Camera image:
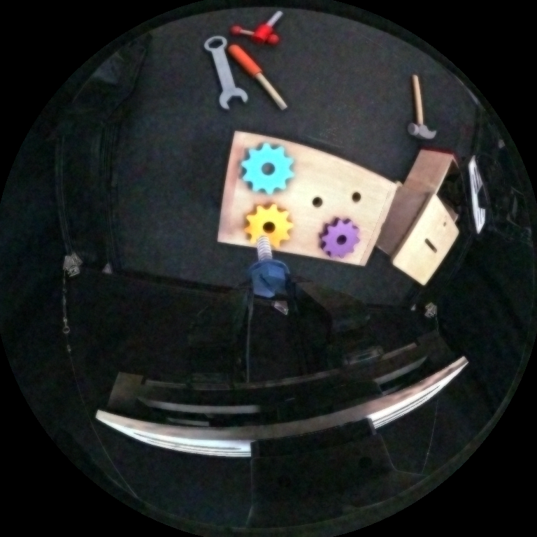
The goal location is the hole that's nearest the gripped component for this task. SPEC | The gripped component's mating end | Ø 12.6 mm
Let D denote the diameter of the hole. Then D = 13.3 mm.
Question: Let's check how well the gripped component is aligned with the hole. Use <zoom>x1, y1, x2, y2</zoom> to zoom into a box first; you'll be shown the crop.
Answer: <zoom>220, 190, 320, 290</zoom>
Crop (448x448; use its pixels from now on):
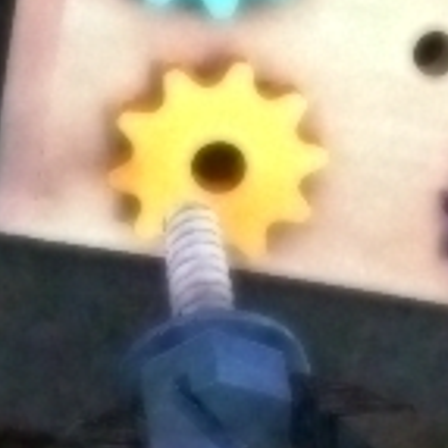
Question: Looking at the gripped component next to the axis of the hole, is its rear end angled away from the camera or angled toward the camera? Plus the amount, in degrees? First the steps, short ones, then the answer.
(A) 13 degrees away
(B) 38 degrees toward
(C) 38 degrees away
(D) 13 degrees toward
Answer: If it were straight, the gripped component would be seen about 24° from end-on
It's seen about 37° from end-on
Its rear end leans 37 - 24 = 13° away from the camera, so its leading end points toward the camera
So: A
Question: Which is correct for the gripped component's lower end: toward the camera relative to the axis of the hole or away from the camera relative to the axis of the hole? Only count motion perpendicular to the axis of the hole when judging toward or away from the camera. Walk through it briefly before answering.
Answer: Leading end at [187, 219], hole at [218, 168]
Gap along the axis ≈ 24.2 mm
Pushed straight in, it lands at [182, 180]
Its miss has a component of 5.2 px away from the camera
Scale that way ≈ 3.84 px/mm
Offset = 5.2 / 3.84 = 1.4 mm
So: Away
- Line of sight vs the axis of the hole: 21 degrees
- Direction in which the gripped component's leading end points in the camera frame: [-0.10, -0.72, 0.69]
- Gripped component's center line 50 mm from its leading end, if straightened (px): [203, 341]
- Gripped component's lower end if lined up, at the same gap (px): [228, 206]
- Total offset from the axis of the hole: 9.2 mm
